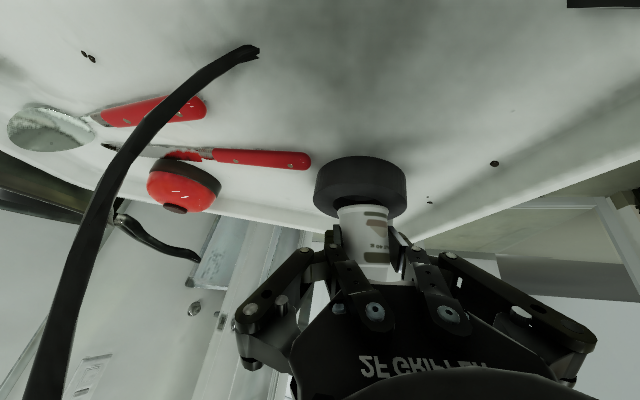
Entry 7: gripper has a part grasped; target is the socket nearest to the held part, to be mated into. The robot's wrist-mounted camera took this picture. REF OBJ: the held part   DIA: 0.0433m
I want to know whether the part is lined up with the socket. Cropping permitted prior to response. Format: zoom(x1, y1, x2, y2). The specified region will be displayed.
zoom(280, 160, 410, 290)
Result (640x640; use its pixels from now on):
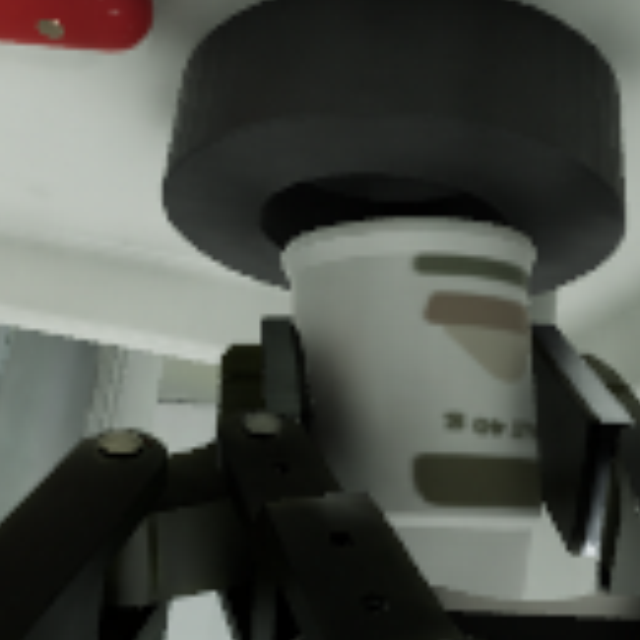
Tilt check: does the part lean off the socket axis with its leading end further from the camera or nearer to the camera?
nearer
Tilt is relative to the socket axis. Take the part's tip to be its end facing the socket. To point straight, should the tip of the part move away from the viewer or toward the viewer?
away
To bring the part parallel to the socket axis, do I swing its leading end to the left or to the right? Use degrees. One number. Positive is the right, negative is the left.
+6
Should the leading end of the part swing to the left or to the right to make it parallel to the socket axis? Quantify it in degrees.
6° right
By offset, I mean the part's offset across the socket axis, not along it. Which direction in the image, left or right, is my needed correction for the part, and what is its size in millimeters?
Left, 5 mm
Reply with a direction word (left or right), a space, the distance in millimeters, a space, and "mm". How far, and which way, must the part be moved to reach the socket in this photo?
left 5 mm
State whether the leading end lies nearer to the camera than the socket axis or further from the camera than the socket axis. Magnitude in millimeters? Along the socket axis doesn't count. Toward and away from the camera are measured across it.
Can't tell exactly from this view: probably between 15 mm nearer and 5 mm nearer. I'd look again from closer, or from another side.
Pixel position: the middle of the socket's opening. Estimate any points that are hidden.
(380, 231)
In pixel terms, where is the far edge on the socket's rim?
(379, 277)
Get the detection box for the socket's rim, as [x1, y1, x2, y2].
[259, 173, 510, 278]
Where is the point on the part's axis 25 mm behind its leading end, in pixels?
(410, 394)
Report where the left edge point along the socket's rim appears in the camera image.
(258, 223)
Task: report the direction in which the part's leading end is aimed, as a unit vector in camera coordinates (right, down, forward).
[0.03, -0.95, 0.30]
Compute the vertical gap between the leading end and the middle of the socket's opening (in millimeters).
6
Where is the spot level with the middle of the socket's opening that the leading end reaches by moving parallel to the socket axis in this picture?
(406, 219)
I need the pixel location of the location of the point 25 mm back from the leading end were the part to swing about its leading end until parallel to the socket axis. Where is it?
(396, 389)
